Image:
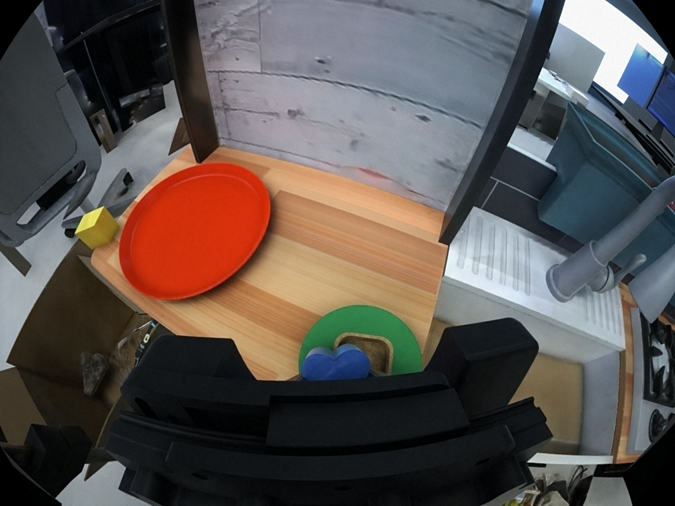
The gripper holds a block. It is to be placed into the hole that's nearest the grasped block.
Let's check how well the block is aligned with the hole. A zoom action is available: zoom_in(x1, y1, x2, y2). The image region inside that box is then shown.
zoom_in(230, 280, 440, 490)
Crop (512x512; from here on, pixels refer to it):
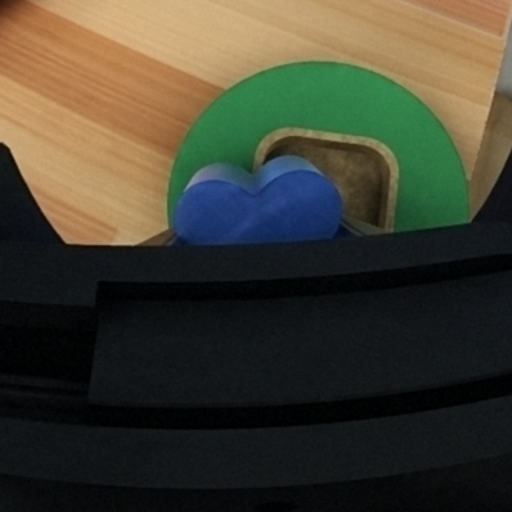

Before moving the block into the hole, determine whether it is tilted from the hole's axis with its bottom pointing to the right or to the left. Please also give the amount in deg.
1.1° right

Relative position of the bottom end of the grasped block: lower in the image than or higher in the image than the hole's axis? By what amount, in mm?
7 mm lower

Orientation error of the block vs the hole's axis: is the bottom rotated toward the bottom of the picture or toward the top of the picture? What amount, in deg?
17.3° up

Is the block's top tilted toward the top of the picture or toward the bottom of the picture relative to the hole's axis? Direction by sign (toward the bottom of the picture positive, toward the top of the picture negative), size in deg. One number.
+17.3

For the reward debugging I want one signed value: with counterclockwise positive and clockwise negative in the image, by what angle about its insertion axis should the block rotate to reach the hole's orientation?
-15.7°

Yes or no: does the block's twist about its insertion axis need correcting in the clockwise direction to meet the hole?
Yes

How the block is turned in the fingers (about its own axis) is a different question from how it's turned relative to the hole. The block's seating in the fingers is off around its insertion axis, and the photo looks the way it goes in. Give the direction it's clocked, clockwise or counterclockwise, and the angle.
counterclockwise, 3.4°

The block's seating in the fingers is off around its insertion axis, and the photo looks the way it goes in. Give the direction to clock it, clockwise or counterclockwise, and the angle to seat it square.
clockwise, 3.4°
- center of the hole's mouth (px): (322, 202)
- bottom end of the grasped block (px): (258, 223)
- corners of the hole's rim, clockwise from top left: (267, 131), (392, 148), (379, 272), (247, 256)
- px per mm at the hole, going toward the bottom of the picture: 3.4
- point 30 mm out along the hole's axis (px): (339, 184)
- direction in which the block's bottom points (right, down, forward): [-0.02, 0.25, 0.97]

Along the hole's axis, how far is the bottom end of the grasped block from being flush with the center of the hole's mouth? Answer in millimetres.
Unclear when looking along the axis: roughly 1 to 21 mm. A look from the side would settle it.
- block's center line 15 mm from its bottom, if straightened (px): (261, 216)
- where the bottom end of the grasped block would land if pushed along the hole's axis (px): (257, 226)
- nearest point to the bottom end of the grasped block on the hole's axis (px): (326, 198)
